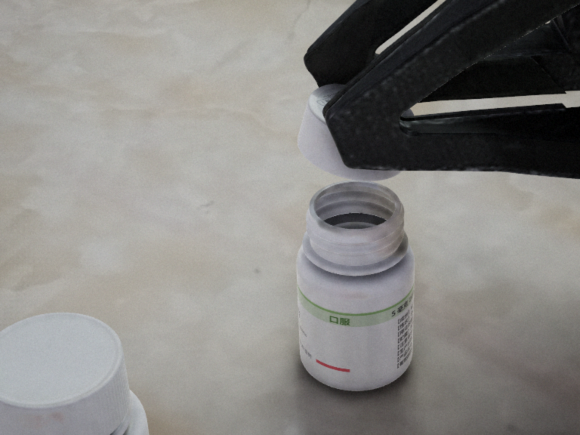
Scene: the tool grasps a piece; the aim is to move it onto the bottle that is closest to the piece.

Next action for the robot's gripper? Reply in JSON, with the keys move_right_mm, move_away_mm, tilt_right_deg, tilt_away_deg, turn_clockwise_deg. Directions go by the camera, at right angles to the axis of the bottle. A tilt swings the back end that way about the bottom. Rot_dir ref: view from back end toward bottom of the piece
{"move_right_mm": 0.6, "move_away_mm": -2.4, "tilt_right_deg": -12, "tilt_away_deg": -2, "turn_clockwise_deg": 0}

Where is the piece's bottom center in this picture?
(352, 151)

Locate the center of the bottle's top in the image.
(355, 204)

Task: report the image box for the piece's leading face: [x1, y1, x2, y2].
[297, 122, 407, 181]

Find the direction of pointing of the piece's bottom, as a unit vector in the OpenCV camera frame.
[-0.17, 0.82, 0.54]

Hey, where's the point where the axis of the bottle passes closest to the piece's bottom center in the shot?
(354, 156)

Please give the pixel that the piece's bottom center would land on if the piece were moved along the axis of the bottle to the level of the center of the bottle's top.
(352, 198)
